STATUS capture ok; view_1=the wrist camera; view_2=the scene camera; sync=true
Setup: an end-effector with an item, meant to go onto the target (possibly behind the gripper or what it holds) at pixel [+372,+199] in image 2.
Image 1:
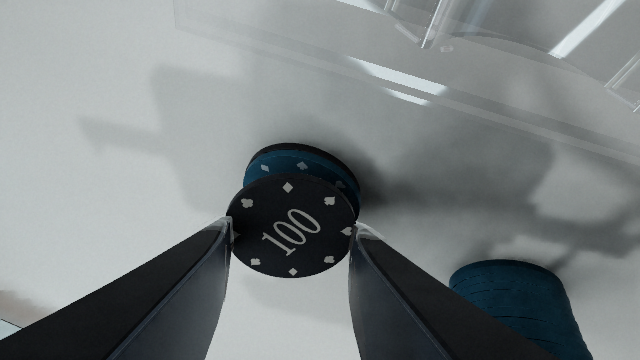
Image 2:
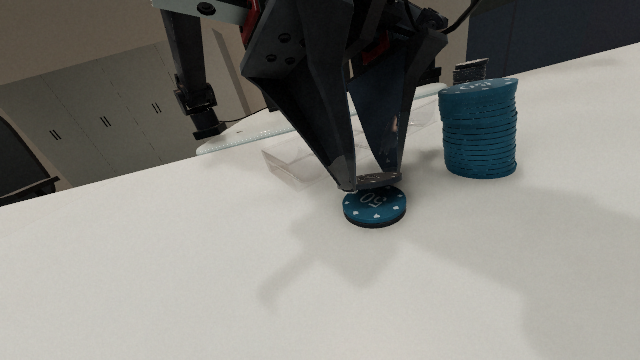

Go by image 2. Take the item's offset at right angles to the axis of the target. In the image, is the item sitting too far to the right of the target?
No
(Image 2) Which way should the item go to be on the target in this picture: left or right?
right
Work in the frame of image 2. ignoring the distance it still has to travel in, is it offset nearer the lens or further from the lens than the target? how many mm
further from the lens, 1.2 mm
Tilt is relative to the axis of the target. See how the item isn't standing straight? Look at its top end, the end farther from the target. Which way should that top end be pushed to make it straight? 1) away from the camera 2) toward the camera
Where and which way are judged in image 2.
2
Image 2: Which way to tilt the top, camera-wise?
Toward the camera.
